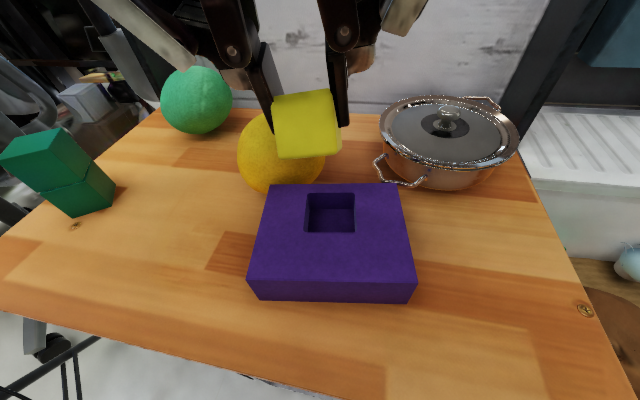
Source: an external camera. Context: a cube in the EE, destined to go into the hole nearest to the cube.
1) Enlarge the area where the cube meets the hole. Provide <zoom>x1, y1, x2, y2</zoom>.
<zoom>220, 80, 420, 280</zoom>
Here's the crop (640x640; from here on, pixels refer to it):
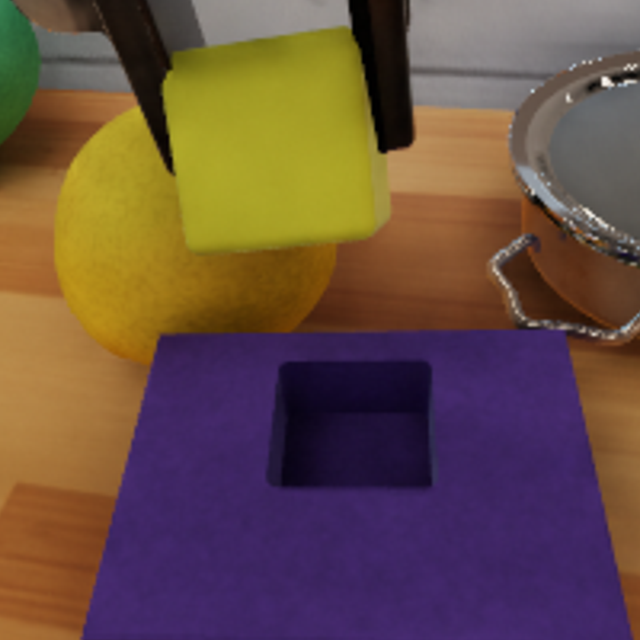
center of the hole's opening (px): (352, 419)
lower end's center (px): (297, 239)
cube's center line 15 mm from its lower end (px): (286, 144)
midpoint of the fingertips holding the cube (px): (290, 131)
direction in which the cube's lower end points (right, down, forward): [0.11, 0.96, 0.26]
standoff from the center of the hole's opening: 34 mm
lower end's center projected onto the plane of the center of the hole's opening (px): (312, 377)
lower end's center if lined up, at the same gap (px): (345, 282)

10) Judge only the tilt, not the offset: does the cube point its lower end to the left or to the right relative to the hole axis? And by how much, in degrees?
1.7° right

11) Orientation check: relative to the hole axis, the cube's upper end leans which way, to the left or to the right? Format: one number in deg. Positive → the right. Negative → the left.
-1.7

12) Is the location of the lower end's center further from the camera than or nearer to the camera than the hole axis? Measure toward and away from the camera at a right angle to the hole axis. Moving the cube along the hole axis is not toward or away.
further

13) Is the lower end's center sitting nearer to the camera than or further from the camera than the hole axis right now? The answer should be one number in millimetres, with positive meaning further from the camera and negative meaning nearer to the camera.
12

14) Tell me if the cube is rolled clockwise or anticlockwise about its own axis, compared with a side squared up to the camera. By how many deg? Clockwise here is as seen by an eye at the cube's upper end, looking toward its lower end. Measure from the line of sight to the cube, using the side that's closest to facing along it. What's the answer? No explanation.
12.3° clockwise

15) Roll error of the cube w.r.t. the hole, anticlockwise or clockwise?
clockwise

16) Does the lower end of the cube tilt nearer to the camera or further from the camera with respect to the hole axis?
nearer

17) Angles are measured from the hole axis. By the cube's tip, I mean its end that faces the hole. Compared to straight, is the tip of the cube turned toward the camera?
Yes
